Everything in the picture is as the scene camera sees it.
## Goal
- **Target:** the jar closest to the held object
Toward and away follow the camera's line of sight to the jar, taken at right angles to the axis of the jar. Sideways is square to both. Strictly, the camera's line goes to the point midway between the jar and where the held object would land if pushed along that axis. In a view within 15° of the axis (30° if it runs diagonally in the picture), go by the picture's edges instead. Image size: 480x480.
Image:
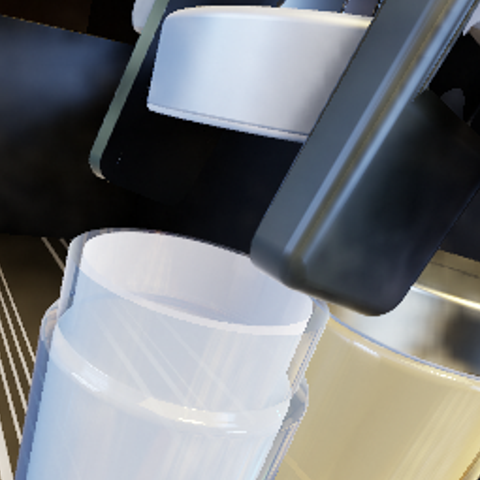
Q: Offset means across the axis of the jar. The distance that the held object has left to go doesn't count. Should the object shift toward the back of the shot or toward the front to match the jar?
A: Toward the front
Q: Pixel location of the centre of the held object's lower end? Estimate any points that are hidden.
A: (287, 132)
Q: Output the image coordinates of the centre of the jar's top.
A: (174, 334)
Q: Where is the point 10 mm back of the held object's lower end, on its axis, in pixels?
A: (311, 61)
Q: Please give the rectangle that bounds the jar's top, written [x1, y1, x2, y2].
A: [49, 280, 309, 418]
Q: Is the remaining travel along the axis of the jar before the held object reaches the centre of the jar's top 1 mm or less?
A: no
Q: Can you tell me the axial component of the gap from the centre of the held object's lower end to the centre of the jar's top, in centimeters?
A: 3.28
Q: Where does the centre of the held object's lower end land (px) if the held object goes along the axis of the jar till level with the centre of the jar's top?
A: (223, 318)
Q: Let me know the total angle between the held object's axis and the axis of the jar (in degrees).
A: 1.5
